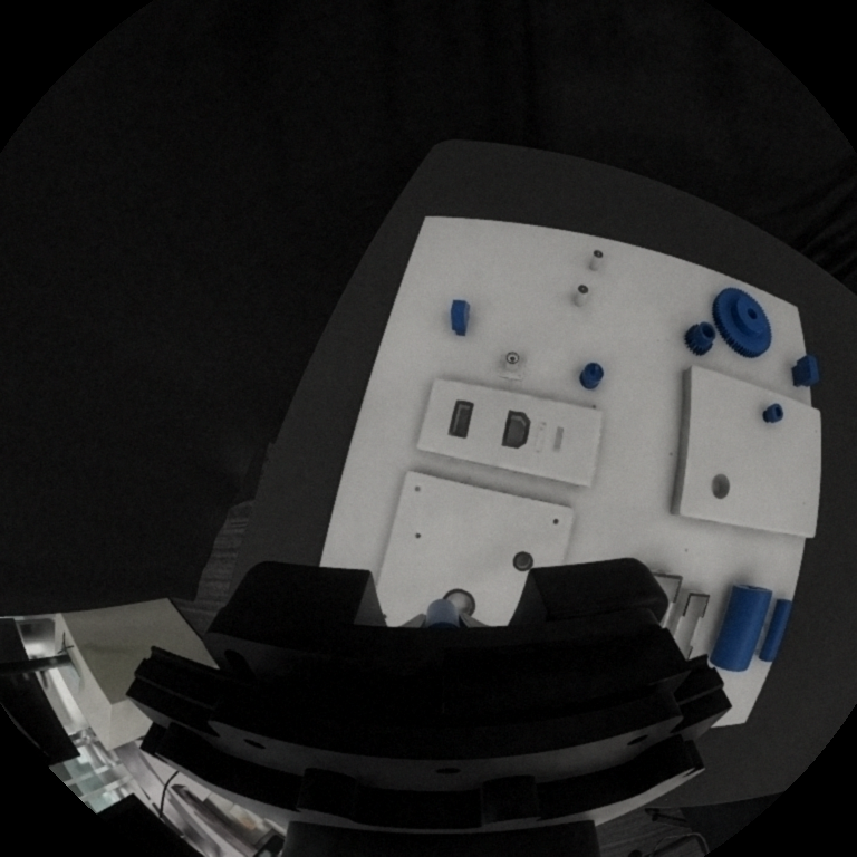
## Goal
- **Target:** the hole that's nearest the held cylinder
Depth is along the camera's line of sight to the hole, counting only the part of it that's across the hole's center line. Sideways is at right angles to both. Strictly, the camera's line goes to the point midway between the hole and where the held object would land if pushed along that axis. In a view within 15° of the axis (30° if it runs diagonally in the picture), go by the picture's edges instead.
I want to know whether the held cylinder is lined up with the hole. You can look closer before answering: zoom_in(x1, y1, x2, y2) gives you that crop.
zoom_in(370, 540, 490, 660)
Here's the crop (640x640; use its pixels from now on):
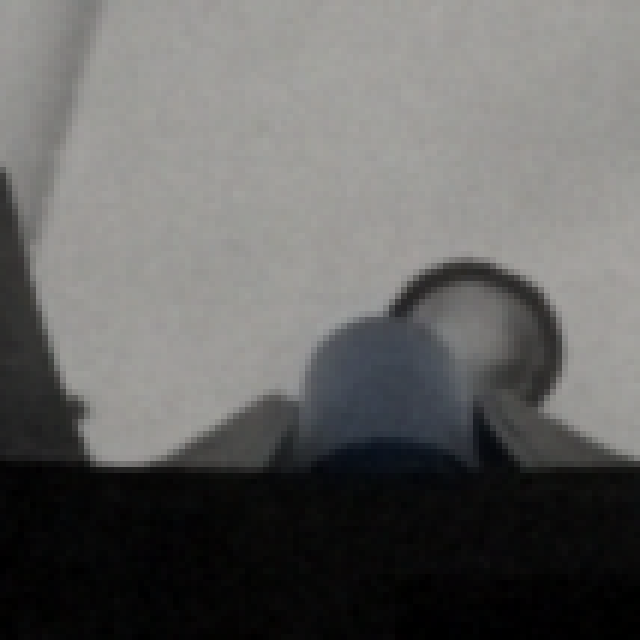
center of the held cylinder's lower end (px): x=382, y=390
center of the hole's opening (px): x=471, y=349
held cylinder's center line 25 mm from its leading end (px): x=385, y=453
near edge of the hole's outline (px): x=502, y=288
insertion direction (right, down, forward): [0.20, 0.22, 0.96]
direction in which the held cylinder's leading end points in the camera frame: [0.03, 0.29, 0.96]
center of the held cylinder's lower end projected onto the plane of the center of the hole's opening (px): x=433, y=304

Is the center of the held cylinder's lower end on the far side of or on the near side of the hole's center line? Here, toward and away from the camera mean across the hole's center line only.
near side

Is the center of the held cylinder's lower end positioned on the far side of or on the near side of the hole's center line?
near side

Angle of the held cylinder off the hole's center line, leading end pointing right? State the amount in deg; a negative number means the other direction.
-7

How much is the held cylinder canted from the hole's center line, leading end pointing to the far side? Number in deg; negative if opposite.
8

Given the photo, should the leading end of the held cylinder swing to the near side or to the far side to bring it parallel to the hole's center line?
near side
